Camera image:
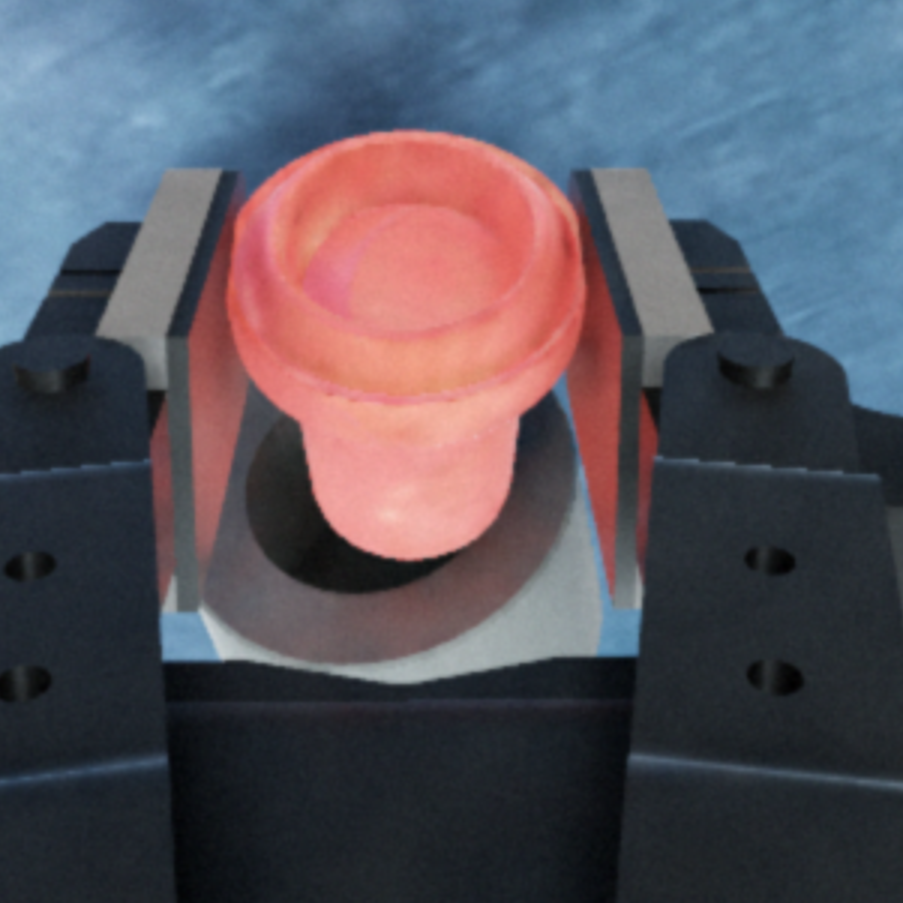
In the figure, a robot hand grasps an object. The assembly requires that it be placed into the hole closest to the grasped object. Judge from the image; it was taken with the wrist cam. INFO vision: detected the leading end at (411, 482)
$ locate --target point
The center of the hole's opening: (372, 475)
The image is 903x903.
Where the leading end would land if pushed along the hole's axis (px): (417, 501)
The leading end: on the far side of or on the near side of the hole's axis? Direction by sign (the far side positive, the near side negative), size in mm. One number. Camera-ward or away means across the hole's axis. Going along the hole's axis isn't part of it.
-4.5
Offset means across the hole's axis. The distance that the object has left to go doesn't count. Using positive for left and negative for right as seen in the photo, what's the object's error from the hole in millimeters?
-3.5 mm
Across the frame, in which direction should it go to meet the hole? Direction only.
left
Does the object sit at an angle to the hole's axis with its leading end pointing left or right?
Left
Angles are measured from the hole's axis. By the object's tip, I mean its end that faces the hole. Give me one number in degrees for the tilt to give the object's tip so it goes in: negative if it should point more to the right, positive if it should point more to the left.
-8°
